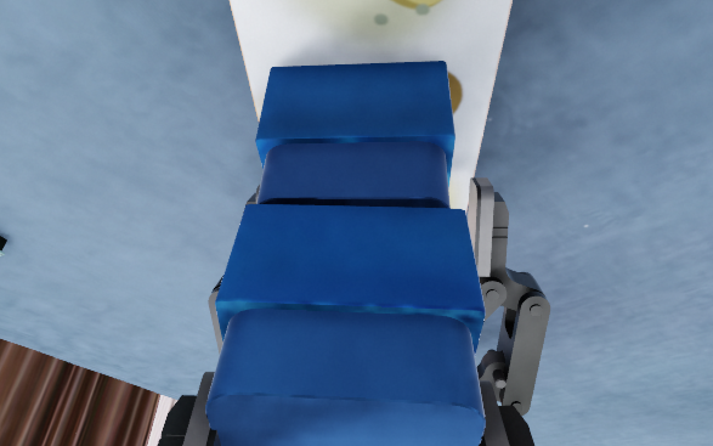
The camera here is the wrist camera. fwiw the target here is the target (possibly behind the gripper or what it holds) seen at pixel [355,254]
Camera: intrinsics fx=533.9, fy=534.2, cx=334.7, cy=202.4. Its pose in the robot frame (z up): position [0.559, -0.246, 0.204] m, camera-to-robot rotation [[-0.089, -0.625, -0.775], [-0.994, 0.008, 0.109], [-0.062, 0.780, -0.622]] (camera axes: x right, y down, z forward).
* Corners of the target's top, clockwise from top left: (248, 198), (454, 196), (440, 299), (282, 297)
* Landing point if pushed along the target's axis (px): (354, 257)
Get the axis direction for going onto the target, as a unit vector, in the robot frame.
[0.00, 0.00, -1.00]
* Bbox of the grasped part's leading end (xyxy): [243, 202, 467, 349]
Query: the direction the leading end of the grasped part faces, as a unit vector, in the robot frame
[-0.23, 0.02, -0.97]
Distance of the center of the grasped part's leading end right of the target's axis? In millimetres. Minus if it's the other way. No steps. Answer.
0
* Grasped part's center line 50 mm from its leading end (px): (346, 431)
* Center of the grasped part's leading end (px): (353, 284)
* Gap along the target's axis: 10 mm
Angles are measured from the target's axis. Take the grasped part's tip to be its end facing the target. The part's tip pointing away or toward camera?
away
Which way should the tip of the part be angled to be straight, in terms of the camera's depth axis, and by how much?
Toward the camera, 13°
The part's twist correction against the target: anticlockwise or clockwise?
The twist correction is anticlockwise.
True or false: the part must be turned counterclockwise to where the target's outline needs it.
True
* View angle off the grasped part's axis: 47°
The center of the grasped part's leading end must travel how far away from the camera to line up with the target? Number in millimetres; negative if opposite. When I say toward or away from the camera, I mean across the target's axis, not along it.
-2
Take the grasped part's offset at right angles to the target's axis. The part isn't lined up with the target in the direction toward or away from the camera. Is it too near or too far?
Too far
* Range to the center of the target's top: 17.8 cm
